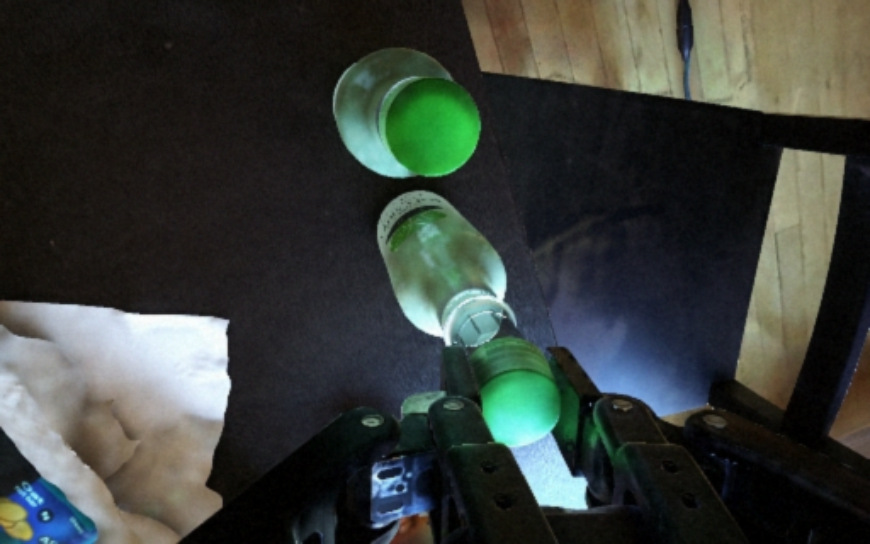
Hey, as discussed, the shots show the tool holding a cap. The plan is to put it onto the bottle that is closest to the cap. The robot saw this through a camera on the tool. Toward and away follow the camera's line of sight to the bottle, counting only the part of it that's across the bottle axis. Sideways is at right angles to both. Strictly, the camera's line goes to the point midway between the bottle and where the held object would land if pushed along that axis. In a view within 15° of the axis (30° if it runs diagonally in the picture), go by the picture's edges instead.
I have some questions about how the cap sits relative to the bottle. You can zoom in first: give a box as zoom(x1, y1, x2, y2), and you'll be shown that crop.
zoom(400, 300, 570, 470)
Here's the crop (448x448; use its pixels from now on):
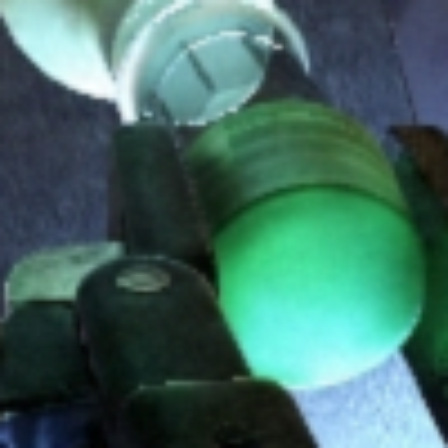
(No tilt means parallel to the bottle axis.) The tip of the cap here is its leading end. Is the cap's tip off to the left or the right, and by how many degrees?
The right, 8°
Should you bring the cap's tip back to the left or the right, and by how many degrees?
The left, 8°
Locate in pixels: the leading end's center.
(280, 198)
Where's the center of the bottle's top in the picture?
(254, 146)
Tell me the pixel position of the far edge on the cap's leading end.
(330, 279)
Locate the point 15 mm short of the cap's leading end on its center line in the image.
(305, 275)
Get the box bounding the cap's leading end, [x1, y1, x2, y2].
[168, 98, 391, 293]
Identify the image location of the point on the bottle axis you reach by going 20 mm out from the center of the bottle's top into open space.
(308, 232)
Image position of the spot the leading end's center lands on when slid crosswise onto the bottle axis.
(277, 183)
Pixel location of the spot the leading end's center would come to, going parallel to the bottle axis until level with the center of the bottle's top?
(257, 161)
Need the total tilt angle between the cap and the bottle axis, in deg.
8°
